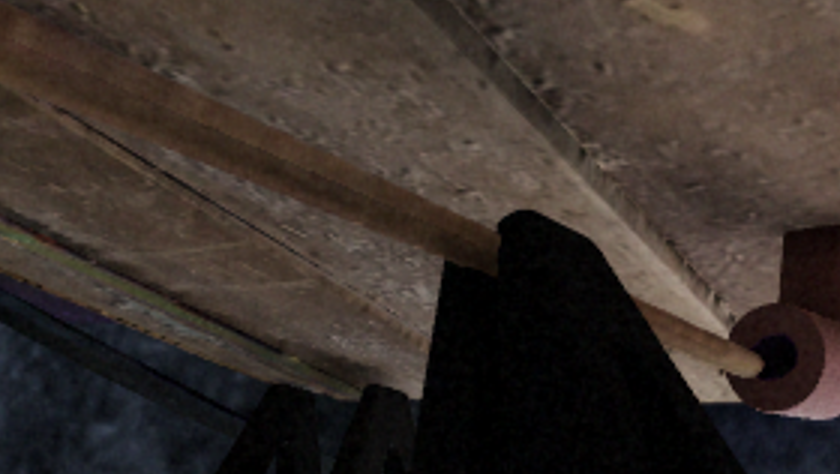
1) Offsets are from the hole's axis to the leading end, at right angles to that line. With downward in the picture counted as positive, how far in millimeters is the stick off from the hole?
+2 mm

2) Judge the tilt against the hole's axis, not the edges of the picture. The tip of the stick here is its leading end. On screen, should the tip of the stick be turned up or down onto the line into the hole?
up

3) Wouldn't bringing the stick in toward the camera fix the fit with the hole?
Yes

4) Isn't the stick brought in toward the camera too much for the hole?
No

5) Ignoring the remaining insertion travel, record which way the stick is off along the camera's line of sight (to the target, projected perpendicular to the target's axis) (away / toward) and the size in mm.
Away, 1 mm
